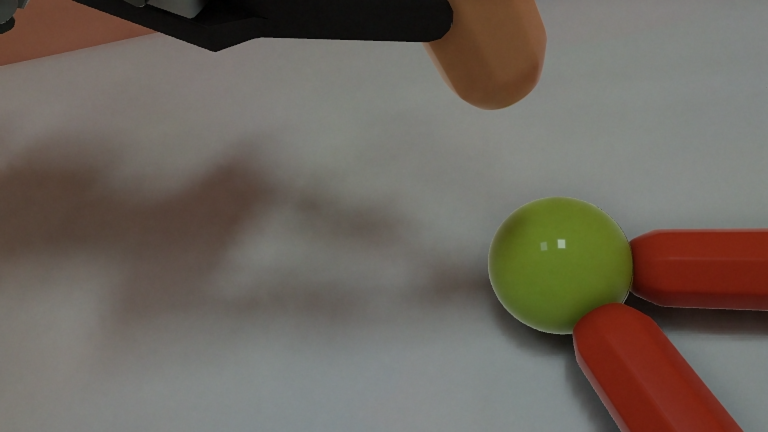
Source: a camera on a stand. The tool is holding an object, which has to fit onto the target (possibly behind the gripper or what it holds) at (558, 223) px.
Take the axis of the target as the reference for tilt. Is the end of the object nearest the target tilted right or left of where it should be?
right
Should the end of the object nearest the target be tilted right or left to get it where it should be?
left
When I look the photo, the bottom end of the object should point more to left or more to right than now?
left
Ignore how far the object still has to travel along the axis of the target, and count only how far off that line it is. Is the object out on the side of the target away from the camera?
Yes
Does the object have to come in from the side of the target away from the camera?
Yes
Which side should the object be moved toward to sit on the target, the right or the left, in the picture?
right
